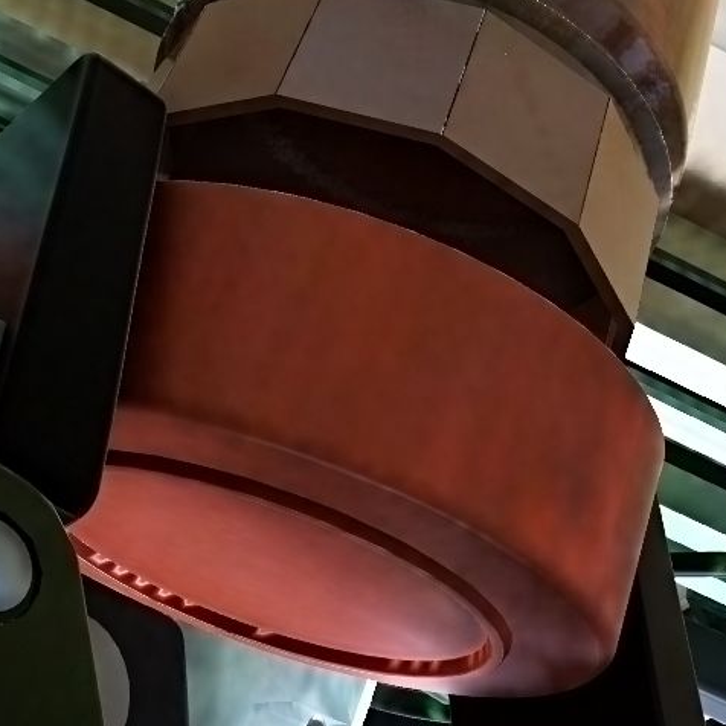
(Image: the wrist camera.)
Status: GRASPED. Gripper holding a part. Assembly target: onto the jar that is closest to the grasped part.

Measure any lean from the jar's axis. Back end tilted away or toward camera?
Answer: away
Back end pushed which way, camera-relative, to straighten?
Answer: Toward the camera.
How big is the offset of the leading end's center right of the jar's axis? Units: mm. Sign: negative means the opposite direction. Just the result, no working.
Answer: 1
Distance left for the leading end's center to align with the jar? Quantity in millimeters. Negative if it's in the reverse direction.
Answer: 1
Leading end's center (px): x=331, y=378
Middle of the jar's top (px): x=350, y=298
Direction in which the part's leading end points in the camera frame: [0.29, -0.79, 0.54]
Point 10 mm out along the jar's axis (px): x=316, y=391
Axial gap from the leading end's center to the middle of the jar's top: 8 mm
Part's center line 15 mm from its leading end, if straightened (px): x=273, y=536
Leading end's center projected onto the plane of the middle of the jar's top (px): x=358, y=302
